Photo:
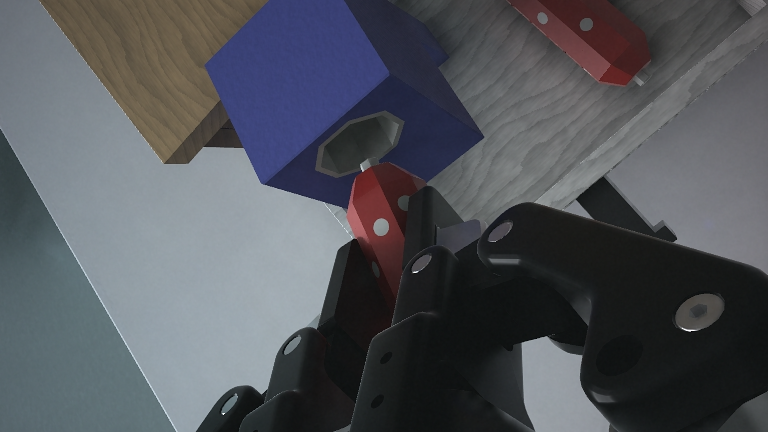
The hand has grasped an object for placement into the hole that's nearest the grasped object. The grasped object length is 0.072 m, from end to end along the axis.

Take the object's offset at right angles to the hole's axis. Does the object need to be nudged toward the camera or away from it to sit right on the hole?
Toward it
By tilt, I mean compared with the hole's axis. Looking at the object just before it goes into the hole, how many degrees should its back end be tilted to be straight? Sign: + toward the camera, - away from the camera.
+5.4°
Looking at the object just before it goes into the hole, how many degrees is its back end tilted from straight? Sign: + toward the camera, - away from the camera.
-5.4°
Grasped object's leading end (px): (368, 162)
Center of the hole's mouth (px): (359, 145)
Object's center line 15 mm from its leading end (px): (390, 208)
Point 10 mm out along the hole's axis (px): (375, 173)
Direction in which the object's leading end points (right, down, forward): [-0.40, -0.86, 0.31]
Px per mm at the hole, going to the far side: 1.8
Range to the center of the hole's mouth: 18.8 cm
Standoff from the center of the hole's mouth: 4.2 mm
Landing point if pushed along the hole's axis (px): (361, 150)
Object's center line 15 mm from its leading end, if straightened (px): (392, 204)
